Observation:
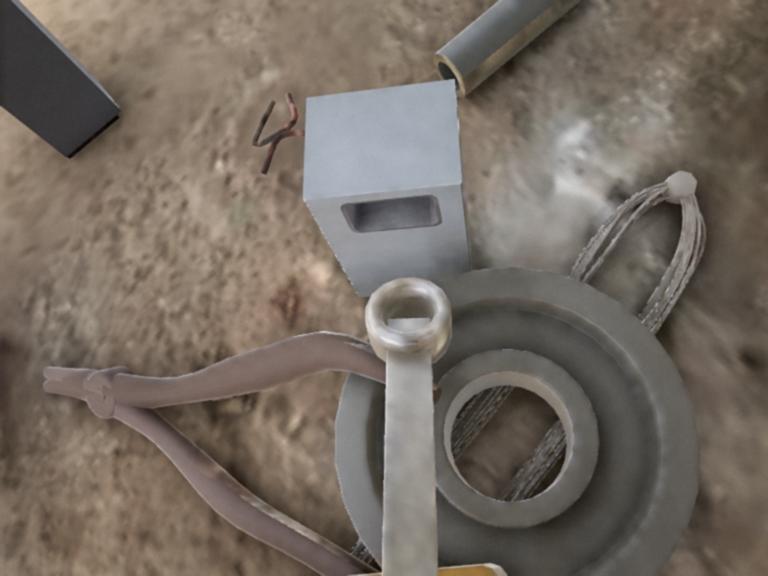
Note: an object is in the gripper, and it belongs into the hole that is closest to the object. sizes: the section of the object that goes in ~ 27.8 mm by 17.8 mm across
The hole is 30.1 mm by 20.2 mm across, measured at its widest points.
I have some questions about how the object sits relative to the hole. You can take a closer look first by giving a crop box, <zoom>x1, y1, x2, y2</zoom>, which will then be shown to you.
<zoom>170, 106, 640, 576</zoom>
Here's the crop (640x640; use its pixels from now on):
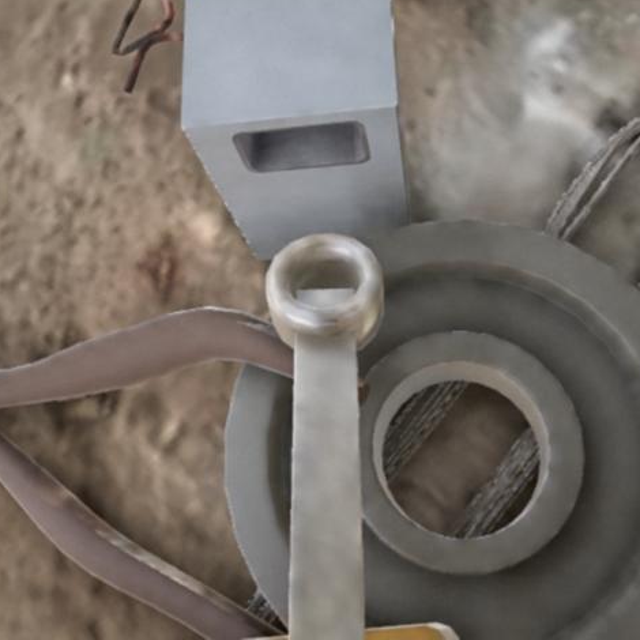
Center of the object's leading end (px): [324, 250]
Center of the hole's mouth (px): [302, 148]
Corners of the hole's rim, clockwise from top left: [236, 134], [358, 122], [365, 161], [253, 171]
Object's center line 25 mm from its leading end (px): [326, 334]
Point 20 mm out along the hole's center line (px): [304, 220]
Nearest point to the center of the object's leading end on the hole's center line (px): [305, 237]
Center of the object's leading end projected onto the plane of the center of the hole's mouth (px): [321, 164]
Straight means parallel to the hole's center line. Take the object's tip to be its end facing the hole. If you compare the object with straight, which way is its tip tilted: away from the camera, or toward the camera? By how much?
Away from the camera, 17 degrees
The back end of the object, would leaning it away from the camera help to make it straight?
Yes
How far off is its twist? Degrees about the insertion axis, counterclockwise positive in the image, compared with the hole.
-5
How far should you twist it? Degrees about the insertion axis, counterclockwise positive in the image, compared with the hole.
+5
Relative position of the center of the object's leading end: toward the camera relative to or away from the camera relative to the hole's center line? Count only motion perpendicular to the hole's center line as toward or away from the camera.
Away
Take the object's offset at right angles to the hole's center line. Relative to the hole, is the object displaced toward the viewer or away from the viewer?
Away from the viewer
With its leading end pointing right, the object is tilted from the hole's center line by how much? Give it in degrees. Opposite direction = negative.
1
